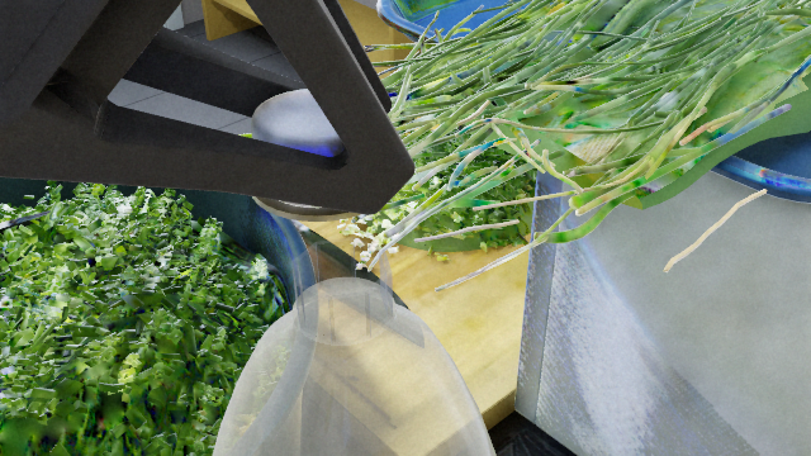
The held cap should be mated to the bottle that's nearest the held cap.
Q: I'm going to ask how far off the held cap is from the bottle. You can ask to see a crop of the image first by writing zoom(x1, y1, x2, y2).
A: zoom(130, 50, 470, 390)
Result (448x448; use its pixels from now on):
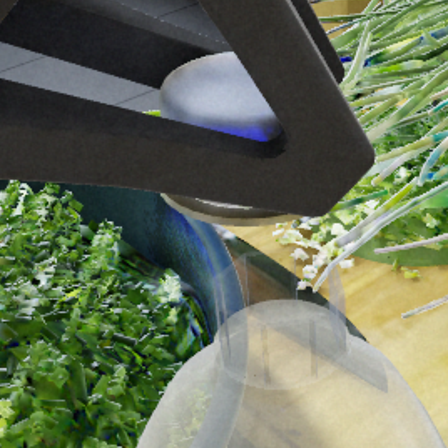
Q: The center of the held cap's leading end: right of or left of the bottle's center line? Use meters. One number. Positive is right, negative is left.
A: -0.0032
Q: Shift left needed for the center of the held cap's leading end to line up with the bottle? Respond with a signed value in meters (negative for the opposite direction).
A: -0.0032
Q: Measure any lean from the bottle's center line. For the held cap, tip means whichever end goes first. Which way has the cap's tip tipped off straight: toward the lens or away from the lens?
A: Toward the lens, by 4°.
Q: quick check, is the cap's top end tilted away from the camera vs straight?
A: yes
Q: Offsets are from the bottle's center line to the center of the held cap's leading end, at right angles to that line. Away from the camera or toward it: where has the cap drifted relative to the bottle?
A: Toward it
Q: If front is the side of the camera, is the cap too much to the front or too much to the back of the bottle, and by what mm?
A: Too much to the front, 2.6 mm.
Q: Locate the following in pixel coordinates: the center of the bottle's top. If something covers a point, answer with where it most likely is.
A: [278, 285]
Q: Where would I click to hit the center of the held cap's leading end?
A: [253, 177]
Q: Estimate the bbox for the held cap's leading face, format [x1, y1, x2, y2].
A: [158, 135, 346, 226]
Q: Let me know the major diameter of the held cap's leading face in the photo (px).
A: 188 px
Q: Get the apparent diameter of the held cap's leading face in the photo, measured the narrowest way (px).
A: 91 px
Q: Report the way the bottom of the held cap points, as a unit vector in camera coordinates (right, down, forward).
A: [-0.01, 0.85, 0.53]
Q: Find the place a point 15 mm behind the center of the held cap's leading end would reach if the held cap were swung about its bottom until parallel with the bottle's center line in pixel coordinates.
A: [247, 102]
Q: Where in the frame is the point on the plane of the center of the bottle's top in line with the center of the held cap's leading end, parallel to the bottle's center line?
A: [261, 295]
